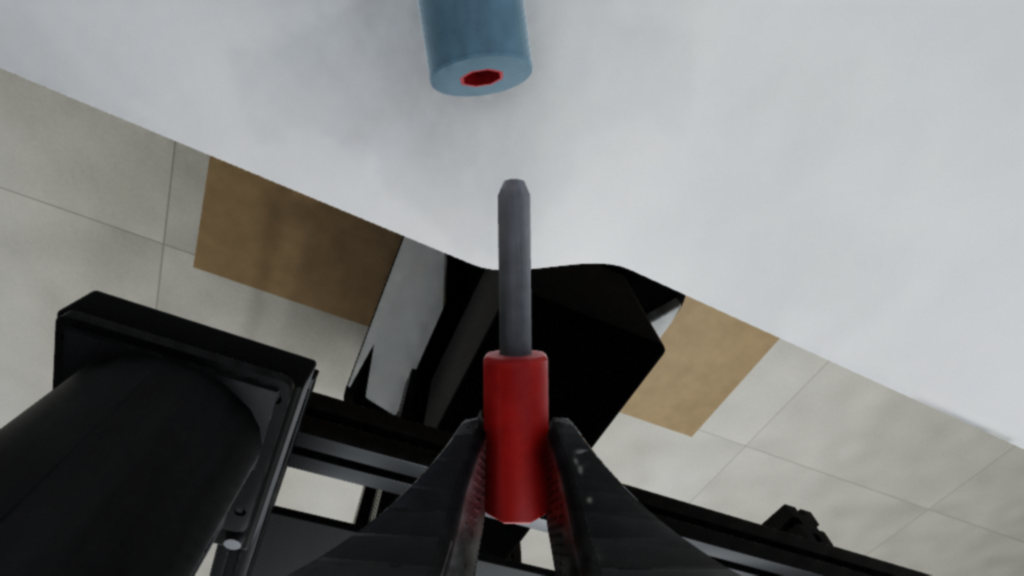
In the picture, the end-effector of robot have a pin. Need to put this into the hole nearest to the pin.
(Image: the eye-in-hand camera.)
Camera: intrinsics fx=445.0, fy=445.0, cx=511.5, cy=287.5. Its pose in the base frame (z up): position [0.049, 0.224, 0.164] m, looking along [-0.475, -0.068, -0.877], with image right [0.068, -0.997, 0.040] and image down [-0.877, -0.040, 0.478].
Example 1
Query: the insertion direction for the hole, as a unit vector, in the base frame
[0.90, 0.19, -0.39]

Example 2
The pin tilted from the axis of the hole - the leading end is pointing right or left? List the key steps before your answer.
Leading end at (514, 180)
50 mm back along its center line: (515, 379)
If it were straight, that would be at (541, 374)
The difference has a component of 25.9 px left
At about 3.89 px/mm, that's 25.9 / 3.89 = 6.7 mm
Its tail end leans asin(6.7 / 50) = 8° that way, so its leading end points right
Final answer: right

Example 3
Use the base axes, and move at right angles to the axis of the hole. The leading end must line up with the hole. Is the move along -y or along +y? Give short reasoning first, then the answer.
Move right ≈ -4.3 mm, along [0.20, -0.98, -0.01]
Move to the far side ≈ -0.1 mm, along [-0.38, -0.07, -0.92]
y: -4.3 × -0.98 + -0.1 × -0.07 = 4.2 mm
Final answer: +y

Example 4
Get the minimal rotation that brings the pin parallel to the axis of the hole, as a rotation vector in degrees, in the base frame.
[4, -4, 7]

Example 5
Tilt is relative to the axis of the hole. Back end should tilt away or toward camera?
away

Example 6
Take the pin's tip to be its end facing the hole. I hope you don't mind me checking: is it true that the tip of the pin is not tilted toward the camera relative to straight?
Yes
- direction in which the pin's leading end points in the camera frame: [-0.01, -1.00, -0.03]
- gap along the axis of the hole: 25.4 mm
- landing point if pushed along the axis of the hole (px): (499, 75)
